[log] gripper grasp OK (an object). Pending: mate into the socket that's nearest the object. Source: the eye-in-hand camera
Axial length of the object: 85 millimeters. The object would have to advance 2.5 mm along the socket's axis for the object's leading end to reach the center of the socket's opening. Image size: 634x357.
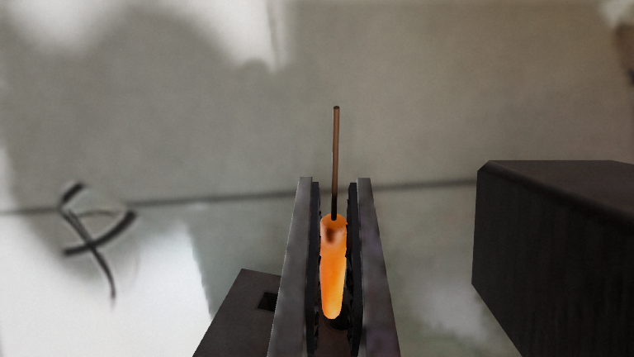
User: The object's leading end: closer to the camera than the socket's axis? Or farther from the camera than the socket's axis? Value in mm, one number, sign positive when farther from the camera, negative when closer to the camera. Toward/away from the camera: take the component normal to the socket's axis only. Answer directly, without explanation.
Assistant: 0.0
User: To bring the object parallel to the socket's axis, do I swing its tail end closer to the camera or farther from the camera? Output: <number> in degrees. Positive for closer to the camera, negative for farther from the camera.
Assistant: 2
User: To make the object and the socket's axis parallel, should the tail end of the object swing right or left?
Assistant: Left
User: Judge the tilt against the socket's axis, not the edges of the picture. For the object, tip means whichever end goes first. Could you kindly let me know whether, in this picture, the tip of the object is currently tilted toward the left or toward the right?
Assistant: The tip is tilted toward the left.
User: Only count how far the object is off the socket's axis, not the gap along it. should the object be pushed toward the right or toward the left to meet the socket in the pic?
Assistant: toward the right
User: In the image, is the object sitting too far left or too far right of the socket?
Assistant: Left
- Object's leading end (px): [331, 313]
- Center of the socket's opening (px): [342, 316]
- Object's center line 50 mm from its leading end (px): [334, 210]
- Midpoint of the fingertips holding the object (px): [333, 207]
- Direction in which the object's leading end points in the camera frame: [0.00, 0.82, 0.57]
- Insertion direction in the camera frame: [0.08, 0.80, 0.59]
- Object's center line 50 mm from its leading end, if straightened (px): [322, 213]
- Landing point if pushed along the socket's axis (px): [331, 317]
